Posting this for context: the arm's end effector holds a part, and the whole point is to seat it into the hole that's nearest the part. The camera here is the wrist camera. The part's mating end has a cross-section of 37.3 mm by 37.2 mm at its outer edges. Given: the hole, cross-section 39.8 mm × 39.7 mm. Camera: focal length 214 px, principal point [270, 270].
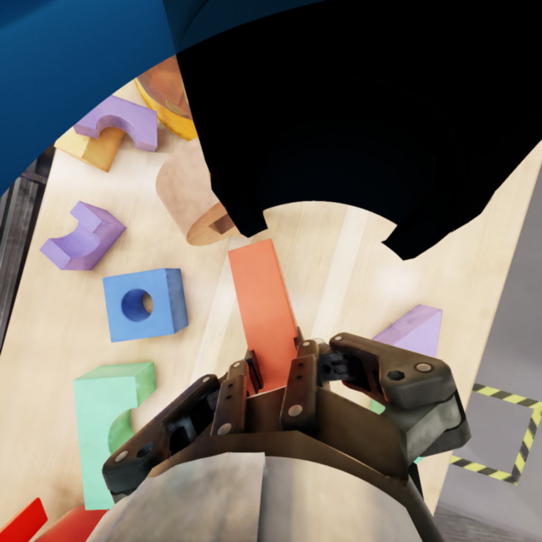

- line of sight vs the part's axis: 69 degrees
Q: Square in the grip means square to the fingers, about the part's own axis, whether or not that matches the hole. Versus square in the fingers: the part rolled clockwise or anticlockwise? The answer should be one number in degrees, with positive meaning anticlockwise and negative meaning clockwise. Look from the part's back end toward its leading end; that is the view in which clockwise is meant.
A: 0
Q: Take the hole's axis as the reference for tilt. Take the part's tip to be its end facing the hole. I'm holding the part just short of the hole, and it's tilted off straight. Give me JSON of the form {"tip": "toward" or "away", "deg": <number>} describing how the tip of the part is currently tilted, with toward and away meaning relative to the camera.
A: {"tip": "away", "deg": 14}
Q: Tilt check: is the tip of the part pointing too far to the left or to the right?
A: right
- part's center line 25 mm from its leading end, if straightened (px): [269, 275]
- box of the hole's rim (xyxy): [207, 198, 255, 234]
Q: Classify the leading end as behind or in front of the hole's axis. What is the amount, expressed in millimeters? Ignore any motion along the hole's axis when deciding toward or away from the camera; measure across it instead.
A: Hard to tell from this view: somewhere between 5.0 mm in front and 7.0 mm behind. A closer look or another angle would help.
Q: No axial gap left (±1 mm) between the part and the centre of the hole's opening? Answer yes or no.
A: no
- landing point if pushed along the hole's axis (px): [233, 218]
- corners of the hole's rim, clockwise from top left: [207, 226], [249, 198], [255, 212], [221, 234]
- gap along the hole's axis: 34.4 mm
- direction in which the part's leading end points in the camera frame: [-0.25, -0.93, 0.26]
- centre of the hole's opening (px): [233, 218]
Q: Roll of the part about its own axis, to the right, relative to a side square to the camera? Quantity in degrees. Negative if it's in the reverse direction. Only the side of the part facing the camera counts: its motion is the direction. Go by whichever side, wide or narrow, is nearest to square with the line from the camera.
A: -8
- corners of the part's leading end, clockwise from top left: [226, 251], [271, 237], [276, 252], [240, 263]
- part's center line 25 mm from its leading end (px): [261, 278]
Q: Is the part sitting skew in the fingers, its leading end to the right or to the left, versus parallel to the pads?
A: right
